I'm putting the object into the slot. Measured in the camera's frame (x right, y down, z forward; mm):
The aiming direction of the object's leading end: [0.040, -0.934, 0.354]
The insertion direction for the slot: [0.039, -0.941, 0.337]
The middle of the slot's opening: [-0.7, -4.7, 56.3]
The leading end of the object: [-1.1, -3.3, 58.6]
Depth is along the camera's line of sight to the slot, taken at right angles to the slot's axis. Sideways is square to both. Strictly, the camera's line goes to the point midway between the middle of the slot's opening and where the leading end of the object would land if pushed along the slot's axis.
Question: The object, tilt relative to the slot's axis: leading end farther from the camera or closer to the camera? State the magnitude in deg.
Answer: Farther, 1.0°

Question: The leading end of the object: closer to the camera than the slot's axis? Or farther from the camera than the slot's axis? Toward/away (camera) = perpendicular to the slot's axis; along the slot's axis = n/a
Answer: Farther

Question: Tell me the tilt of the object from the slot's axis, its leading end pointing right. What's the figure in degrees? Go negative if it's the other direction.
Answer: 0.1
